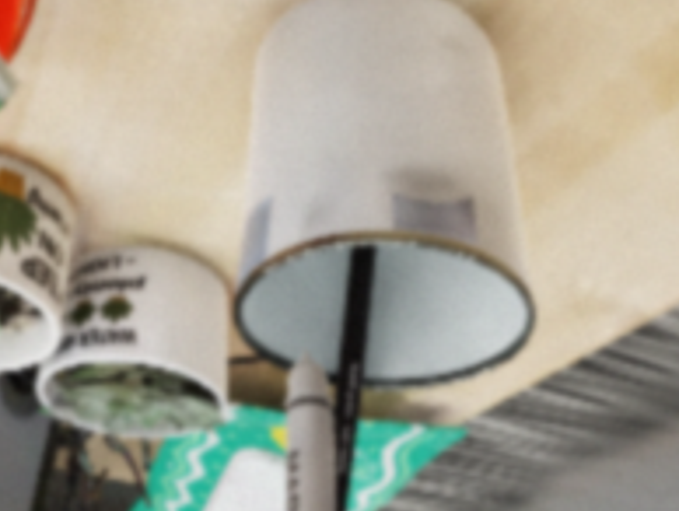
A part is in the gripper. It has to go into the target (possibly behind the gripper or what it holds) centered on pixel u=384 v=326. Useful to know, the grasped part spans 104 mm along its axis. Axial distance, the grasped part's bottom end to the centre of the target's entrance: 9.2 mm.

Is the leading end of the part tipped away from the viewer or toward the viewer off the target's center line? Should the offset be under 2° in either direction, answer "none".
away
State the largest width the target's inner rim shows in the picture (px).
285 px
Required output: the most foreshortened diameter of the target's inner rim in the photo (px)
143 px
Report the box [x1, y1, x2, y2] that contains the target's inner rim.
[243, 244, 527, 389]
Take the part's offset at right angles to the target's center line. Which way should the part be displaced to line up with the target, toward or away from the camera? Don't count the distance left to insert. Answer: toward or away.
away
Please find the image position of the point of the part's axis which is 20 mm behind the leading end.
[309, 421]
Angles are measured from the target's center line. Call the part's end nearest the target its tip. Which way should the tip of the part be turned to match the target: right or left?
Right
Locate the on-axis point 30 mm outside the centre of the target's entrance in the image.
[384, 440]
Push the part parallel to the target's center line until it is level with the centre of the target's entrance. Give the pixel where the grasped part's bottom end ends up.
[307, 316]
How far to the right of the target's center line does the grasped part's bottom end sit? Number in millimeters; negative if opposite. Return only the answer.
-18.8
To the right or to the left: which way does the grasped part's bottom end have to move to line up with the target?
right
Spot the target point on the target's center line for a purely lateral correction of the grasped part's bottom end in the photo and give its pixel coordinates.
[384, 360]
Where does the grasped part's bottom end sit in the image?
[305, 350]
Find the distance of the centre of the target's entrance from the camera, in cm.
21.3 cm
